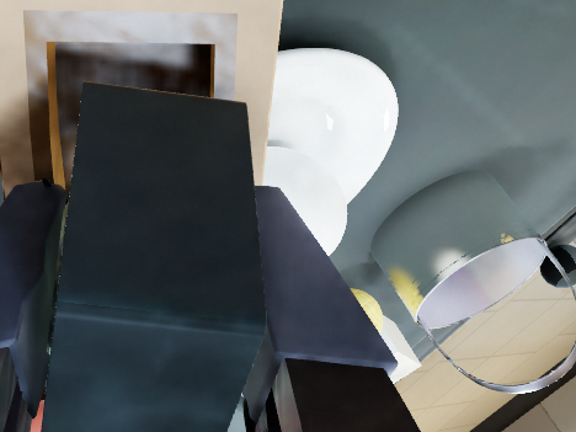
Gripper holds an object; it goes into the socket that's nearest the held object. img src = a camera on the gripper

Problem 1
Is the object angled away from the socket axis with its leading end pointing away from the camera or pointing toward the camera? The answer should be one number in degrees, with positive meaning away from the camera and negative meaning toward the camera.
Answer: -4

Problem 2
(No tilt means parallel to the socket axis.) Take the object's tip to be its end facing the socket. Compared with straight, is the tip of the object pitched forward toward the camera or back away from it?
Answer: The tip is pitched forward toward the camera.

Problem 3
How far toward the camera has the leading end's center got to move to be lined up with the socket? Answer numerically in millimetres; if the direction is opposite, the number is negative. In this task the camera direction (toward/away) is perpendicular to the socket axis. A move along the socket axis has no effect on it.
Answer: 1.5

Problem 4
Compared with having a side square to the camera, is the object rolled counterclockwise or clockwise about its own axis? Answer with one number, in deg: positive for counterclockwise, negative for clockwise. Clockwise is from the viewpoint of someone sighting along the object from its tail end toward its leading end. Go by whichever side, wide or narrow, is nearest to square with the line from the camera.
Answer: -7

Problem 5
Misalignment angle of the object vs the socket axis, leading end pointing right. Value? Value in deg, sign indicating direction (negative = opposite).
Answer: 0

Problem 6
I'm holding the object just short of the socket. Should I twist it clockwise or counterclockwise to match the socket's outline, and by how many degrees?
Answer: Counterclockwise, 8 degrees.

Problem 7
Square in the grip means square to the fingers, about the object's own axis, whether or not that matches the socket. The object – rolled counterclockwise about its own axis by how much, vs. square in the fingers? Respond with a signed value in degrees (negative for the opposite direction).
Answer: -7

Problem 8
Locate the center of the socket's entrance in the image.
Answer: (131, 156)

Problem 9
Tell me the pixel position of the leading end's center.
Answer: (145, 187)

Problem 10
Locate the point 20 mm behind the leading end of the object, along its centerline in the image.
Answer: (141, 299)

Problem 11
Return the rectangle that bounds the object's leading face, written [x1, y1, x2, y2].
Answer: [61, 74, 246, 278]

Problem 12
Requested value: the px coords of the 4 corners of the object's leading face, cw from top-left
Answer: (83, 74), (246, 96), (194, 278), (61, 263)

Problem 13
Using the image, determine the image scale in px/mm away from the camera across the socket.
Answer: 5.5

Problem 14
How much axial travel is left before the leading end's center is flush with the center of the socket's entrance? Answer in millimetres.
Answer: 4.9 mm

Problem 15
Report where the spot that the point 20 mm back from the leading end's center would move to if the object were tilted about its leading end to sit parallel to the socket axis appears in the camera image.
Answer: (142, 291)

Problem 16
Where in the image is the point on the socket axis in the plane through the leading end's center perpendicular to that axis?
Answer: (130, 178)

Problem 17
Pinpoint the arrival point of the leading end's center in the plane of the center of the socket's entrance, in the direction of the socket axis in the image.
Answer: (145, 165)
